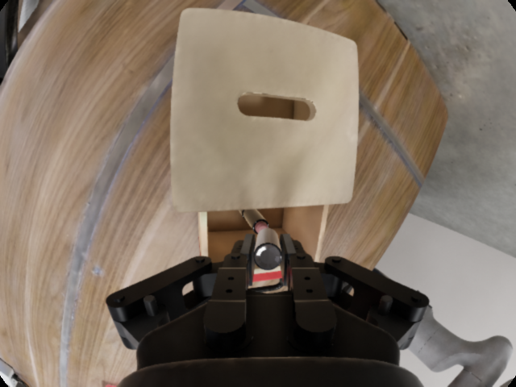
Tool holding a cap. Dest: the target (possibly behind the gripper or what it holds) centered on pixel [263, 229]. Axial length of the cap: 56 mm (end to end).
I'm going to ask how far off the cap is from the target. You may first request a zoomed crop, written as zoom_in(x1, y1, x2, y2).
zoom_in(220, 200, 320, 300)
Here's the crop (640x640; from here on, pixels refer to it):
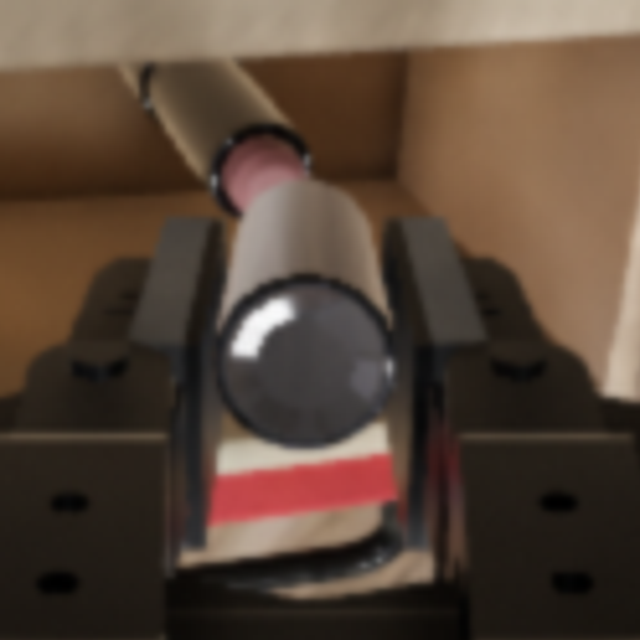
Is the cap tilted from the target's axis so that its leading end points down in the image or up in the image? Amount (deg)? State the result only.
Down, 14°
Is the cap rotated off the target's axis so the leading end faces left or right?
Right
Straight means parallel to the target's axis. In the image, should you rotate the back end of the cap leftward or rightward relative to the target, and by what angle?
Rightward, 18°
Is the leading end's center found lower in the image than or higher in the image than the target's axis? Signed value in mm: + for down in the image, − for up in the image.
2.9
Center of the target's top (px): (275, 191)
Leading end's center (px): (303, 246)
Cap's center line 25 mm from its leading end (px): (304, 290)
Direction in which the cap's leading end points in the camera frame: [0.04, 0.00, 1.00]
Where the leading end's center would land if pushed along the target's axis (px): (275, 210)
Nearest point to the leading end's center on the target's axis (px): (303, 227)
